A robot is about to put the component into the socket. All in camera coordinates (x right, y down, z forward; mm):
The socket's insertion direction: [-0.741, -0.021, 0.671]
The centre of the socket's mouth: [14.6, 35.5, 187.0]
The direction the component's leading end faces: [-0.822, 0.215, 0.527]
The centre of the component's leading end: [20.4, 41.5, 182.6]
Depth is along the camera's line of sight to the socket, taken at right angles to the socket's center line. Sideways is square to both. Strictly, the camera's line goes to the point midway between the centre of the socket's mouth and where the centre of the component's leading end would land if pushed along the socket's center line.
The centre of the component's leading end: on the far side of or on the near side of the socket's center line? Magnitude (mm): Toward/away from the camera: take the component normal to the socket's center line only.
2.2 mm to the far side

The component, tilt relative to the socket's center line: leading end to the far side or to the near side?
Near side

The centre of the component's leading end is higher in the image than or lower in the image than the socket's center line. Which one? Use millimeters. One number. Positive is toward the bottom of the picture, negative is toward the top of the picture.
+5.4

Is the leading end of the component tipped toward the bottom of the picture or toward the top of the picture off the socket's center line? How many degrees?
15.6 degrees down
